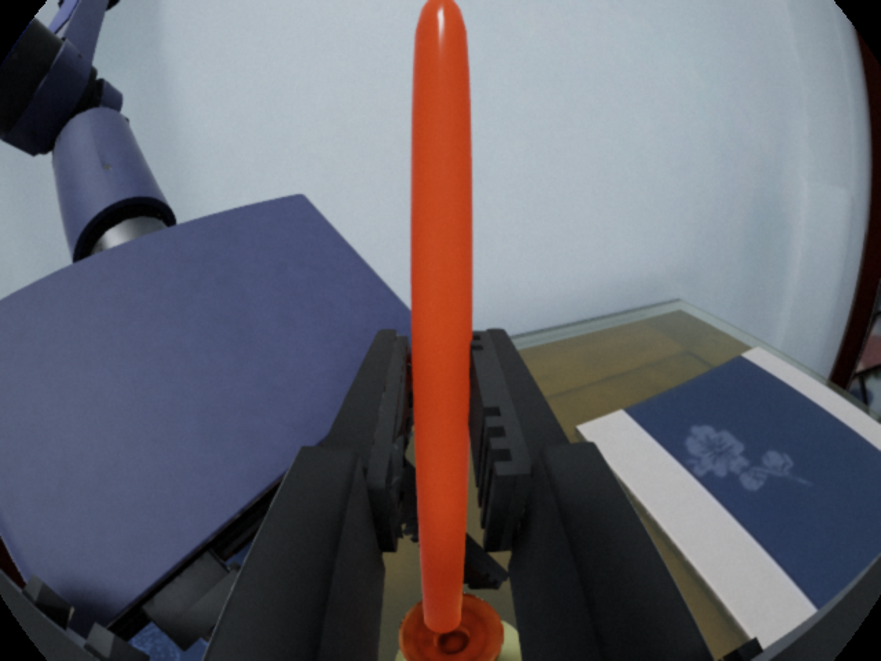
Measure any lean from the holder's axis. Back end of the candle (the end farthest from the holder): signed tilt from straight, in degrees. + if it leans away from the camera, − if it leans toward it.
9°
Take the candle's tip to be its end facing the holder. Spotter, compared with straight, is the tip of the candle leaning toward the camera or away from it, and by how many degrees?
Toward the camera, 9°
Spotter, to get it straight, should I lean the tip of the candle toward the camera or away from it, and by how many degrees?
Away from the camera, 9°
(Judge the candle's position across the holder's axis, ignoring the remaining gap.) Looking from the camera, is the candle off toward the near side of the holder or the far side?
Far side
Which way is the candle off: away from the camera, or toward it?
away
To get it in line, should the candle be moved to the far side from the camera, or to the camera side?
To the camera side, 4.1 mm.
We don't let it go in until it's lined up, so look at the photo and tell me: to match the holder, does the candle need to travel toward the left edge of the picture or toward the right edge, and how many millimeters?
Toward the right edge, 0.8 mm
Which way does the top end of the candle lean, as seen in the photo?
Right
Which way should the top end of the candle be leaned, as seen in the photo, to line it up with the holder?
Left
